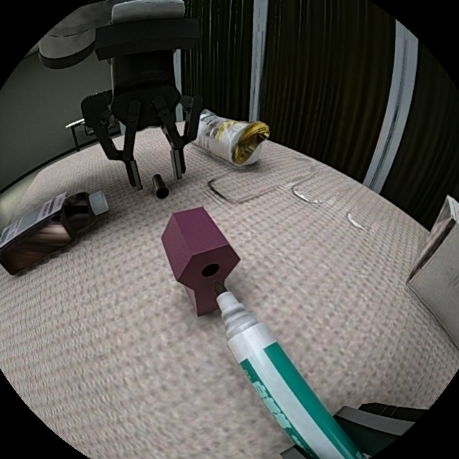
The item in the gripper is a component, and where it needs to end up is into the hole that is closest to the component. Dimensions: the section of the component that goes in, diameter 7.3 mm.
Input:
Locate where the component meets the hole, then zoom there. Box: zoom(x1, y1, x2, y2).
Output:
zoom(150, 240, 260, 350)
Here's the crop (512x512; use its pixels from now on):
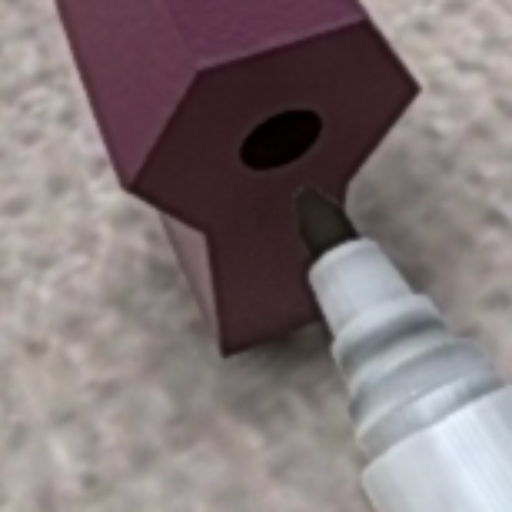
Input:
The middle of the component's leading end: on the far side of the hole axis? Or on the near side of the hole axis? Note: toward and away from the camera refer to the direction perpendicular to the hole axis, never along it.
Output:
far side
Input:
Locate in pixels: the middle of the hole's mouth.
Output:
[281, 140]
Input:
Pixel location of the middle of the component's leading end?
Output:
[304, 192]
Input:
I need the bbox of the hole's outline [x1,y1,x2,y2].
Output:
[239, 109, 321, 169]
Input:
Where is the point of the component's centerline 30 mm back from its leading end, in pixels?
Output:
[466, 468]
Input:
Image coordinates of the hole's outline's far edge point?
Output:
[292, 160]
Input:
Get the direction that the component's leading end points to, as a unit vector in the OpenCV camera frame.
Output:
[-0.46, -0.60, 0.65]
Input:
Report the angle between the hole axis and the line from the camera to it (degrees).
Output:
57.7°
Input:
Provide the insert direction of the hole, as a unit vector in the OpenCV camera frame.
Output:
[-0.47, -0.61, 0.64]
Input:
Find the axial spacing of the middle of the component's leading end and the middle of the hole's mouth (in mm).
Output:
4.8 mm
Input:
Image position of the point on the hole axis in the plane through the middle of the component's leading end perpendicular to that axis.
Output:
[303, 178]
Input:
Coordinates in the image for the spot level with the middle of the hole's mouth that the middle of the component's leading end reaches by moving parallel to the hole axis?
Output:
[283, 154]
